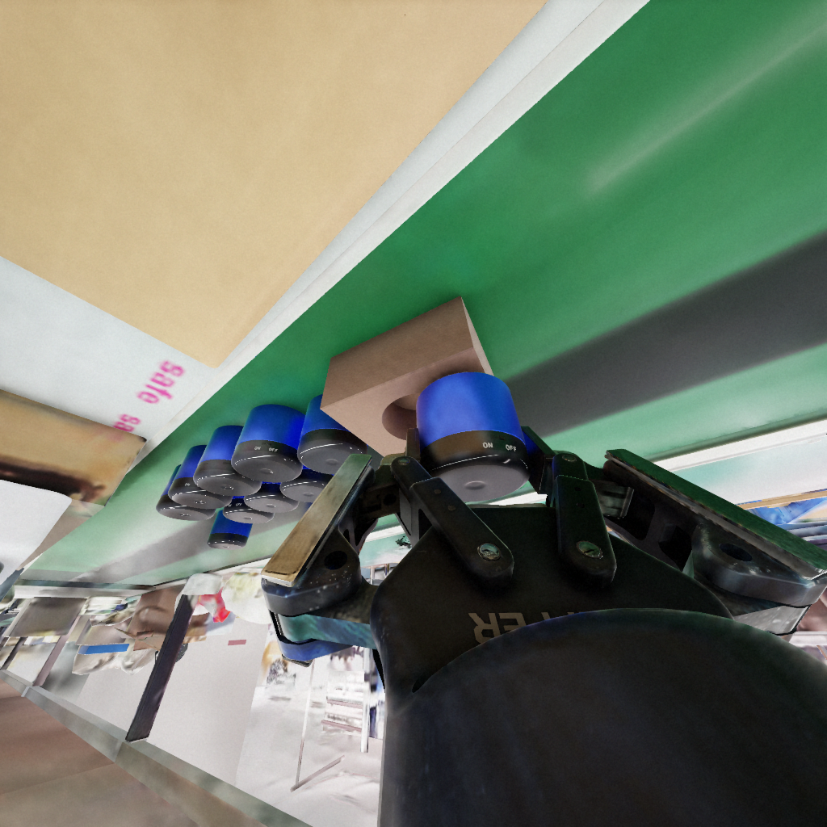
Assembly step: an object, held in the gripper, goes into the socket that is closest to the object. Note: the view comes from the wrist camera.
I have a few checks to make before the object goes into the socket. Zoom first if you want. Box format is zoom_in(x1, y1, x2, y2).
zoom_in(300, 280, 640, 620)
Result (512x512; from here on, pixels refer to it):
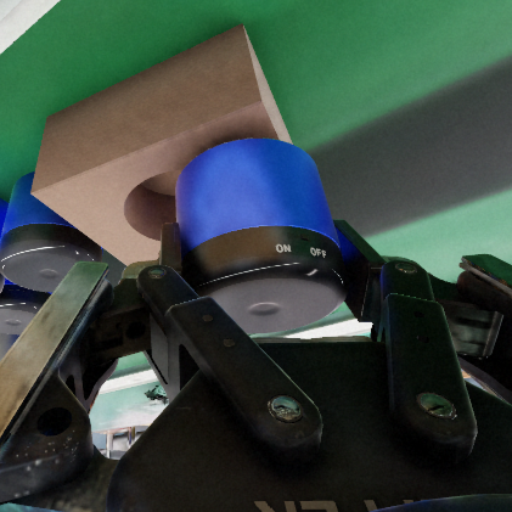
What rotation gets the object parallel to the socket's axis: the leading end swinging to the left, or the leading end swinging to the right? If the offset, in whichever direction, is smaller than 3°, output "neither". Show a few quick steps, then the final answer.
Leading end at (245, 187)
50 mm back along its center line: (262, 298)
If it were straight, that would be at (265, 298)
The difference has a component of 2.6 px to the left
At about 2.9 px/mm, that's 2.6 / 2.9 = 0.9 mm
Its tail end leans asin(0.9 / 50) = 1° that way, so its leading end points to the right
=> neither
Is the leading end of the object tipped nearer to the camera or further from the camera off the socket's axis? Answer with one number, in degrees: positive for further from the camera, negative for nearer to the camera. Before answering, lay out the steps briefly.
Leading end at (245, 187)
50 mm back along its center line: (262, 298)
If it were straight, that would be at (265, 298)
The difference has a component of 0.2 px nearer to the camera
At about 1.15 px/mm, that's 0.2 / 1.15 = 0.2 mm
Its tail end leans asin(0.2 / 50) = 0° that way
=> 0
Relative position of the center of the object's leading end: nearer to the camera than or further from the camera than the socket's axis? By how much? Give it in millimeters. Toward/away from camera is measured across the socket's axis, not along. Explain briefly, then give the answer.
Leading end at (245, 187), socket at (187, 210)
Gap along the axis ≈ 5.6 mm
Pushed straight in, it lands at (243, 177)
Its miss has a component of 26.6 px nearer to the camera
Scale that way ≈ 1.33 px/mm
Offset = 26.6 / 1.33 = 20.0 mm
=> nearer, 20.0 mm
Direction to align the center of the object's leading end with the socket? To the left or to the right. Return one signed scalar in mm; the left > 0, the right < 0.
27.0
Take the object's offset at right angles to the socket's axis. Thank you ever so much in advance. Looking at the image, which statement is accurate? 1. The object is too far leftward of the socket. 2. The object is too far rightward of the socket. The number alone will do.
2
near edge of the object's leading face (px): (244, 137)
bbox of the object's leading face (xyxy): [175, 136, 318, 226]
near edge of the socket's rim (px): (178, 169)
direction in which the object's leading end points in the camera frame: [-0.01, -0.80, 0.60]
